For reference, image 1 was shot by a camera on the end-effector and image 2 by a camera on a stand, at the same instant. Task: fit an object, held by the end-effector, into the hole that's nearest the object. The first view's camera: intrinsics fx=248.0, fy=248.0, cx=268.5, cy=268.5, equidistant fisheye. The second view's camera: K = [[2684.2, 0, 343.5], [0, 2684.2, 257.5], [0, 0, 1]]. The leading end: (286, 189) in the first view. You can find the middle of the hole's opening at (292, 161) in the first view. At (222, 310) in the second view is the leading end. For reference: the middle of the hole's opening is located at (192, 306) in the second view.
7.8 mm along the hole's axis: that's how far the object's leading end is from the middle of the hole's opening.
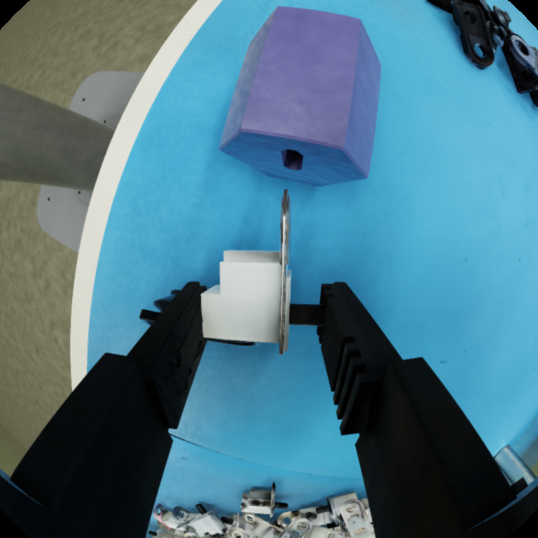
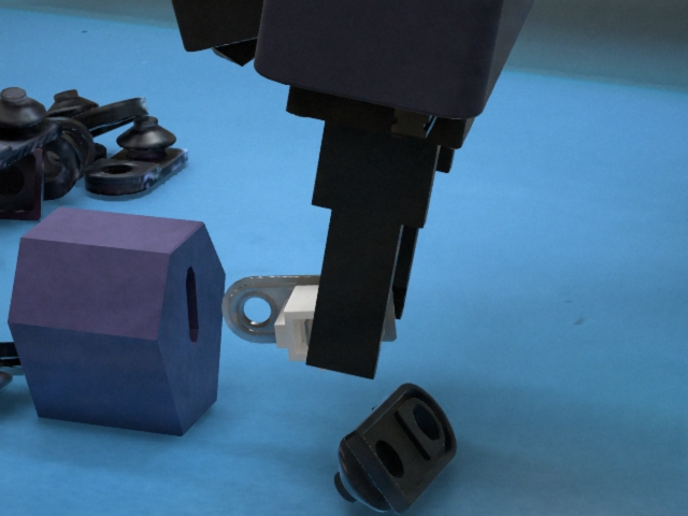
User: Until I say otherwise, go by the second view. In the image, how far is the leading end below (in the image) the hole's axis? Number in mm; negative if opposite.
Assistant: +0.3
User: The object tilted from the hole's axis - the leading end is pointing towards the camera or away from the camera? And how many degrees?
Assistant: towards, 9°
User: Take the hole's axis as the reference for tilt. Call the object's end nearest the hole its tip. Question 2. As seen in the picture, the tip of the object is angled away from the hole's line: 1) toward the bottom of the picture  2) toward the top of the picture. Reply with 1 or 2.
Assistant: 1
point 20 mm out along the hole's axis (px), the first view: (276, 236)
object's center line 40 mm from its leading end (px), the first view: (282, 340)
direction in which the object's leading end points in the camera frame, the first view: [0.02, -0.99, -0.12]
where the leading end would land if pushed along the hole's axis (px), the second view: (192, 307)
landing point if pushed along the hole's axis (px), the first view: (292, 161)
